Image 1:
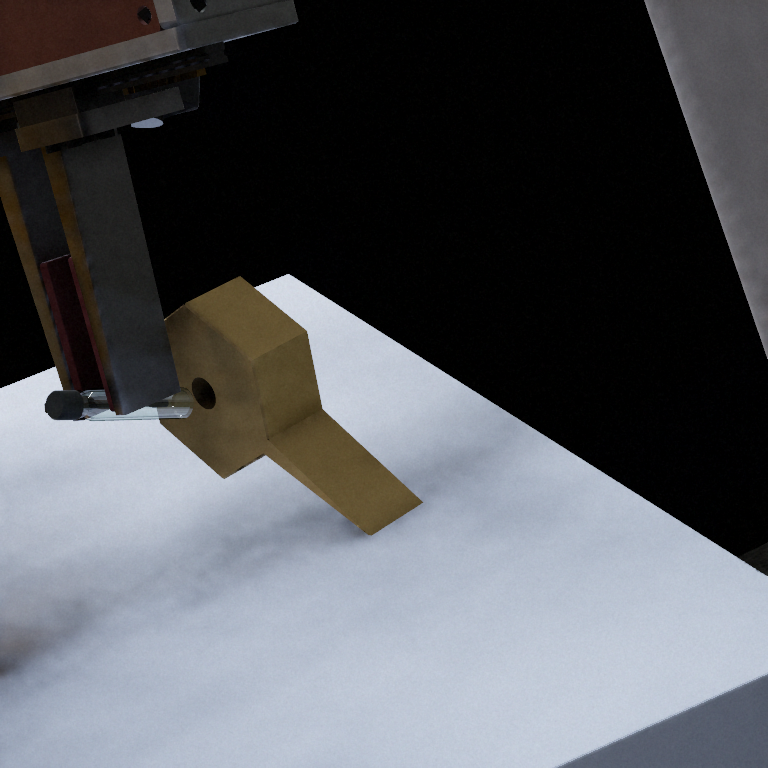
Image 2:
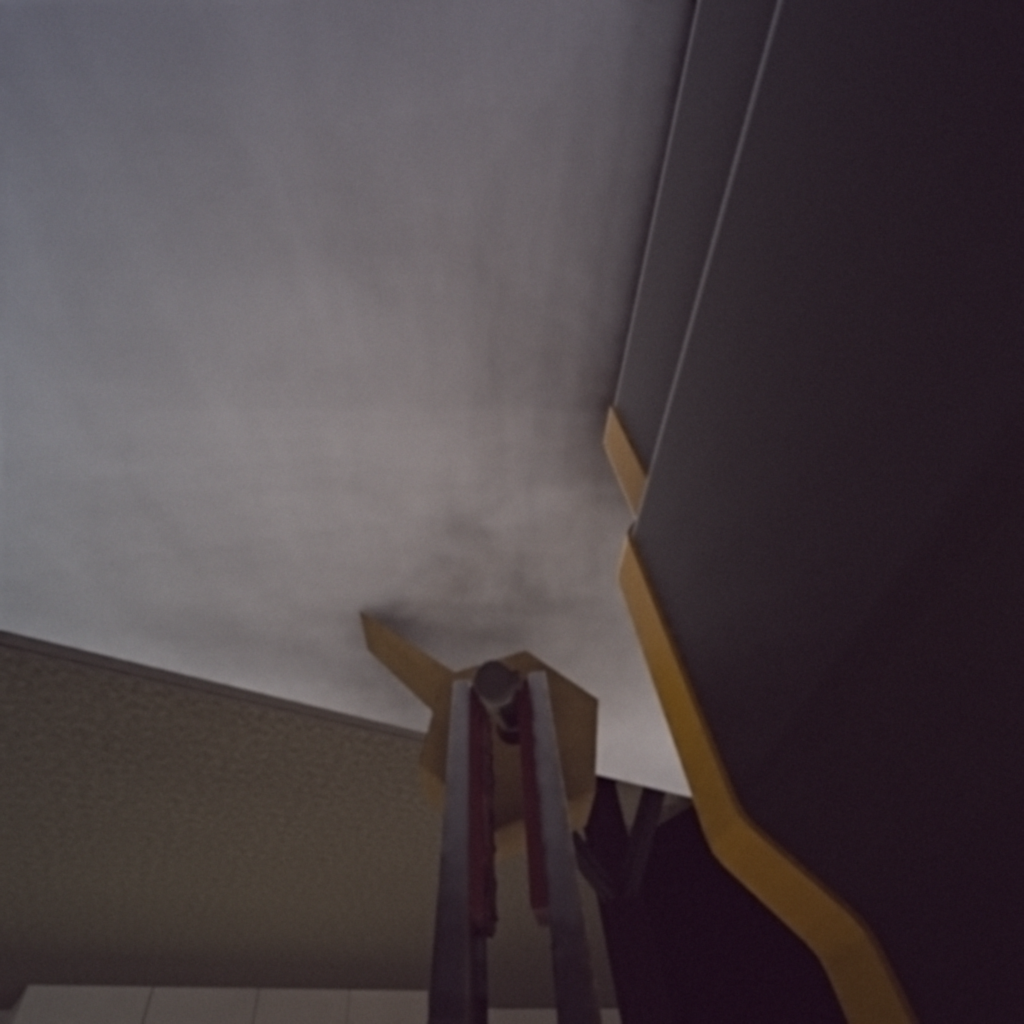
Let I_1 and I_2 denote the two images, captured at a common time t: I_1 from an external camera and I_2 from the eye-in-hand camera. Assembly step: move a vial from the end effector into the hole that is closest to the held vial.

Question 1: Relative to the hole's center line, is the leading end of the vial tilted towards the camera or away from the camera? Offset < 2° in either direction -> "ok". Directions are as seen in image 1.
Away
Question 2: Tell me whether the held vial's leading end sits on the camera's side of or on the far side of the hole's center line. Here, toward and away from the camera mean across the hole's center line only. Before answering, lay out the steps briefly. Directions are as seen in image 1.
Image 1: leading end at (184, 402), hole at (203, 393)
Image 2: leading end at (511, 714), hole at (513, 728)
Let g be the gap along the axis, d the offset away from image 1's camera, and s the offset downward in image 1
s ≈ -0.2 mm
In image 1 it looks 6.1 mm out along the axis: 0.82 g + 0.57 d = 6.1
In image 2 it looks -0.6 mm across the axis (right is positive): 0.93 d - 0.36 s = -0.6
Solving: g = 7.9 mm, d = -0.7 mm
So: Camera's side
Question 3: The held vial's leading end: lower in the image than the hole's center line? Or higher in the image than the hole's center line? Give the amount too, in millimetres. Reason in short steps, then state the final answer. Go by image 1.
Leading end at (184, 402), hole at (203, 393)
Gap along the axis ≈ 7.9 mm
Pushed straight in, it lands at (204, 391)
Its miss has a component of 0.9 px up in the image
Scale that way ≈ 3.56 px/mm
Offset = 0.9 / 3.56 = 0.3 mm
So: 0.3 mm higher
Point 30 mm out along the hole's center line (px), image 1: (124, 436)
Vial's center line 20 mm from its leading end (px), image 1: (131, 403)
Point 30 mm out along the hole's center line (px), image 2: (517, 664)
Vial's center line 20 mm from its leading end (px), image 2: (505, 702)
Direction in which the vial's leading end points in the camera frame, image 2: [0.08, 0.46, 0.88]
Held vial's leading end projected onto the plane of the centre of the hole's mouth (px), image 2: (510, 729)
